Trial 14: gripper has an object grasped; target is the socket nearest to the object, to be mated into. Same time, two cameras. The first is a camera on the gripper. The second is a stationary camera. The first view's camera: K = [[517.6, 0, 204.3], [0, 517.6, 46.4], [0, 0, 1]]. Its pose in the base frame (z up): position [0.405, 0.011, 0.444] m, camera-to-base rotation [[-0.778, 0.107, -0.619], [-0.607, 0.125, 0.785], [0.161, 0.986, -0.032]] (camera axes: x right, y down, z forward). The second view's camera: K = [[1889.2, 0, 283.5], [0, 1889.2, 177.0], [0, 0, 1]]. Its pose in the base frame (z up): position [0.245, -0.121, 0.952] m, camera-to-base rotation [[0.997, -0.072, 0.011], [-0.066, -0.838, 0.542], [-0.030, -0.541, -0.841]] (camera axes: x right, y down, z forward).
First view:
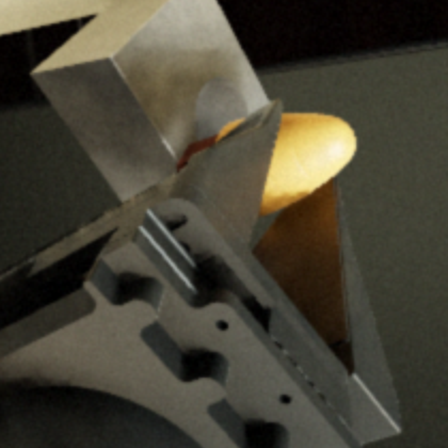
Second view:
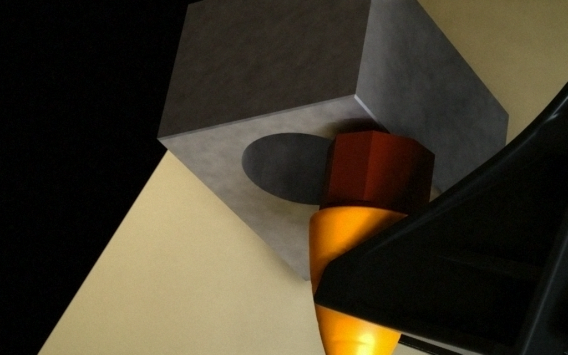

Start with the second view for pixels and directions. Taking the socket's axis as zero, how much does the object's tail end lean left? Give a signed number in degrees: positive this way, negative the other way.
-2

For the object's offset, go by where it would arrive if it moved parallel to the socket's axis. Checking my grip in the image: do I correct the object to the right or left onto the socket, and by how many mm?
Left, 21.3 mm

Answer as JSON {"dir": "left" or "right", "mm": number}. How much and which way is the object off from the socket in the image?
{"dir": "right", "mm": 21.3}

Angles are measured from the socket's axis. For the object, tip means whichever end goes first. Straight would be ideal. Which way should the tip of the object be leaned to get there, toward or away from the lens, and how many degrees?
Away from the lens, 14°

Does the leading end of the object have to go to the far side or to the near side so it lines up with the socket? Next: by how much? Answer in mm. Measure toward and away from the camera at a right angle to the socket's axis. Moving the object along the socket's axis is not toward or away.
Far side, 22.8 mm

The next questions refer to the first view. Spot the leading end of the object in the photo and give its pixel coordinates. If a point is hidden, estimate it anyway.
x=203, y=180

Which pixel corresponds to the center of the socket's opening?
x=223, y=120

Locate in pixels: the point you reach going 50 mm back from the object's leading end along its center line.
x=303, y=149

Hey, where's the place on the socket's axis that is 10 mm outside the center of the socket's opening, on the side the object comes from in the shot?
x=241, y=119

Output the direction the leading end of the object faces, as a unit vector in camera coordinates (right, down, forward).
[-0.69, 0.38, 0.61]

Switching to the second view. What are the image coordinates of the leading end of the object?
x=381, y=149

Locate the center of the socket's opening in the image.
x=305, y=169

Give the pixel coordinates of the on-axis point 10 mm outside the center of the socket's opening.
x=300, y=197

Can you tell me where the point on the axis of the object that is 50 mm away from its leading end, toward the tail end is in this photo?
x=361, y=314

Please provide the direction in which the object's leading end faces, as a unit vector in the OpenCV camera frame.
[0.13, -0.94, 0.31]

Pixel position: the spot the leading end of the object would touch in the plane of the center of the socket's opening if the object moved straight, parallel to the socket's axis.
x=382, y=141

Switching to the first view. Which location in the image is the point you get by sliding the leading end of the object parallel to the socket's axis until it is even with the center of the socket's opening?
x=197, y=180
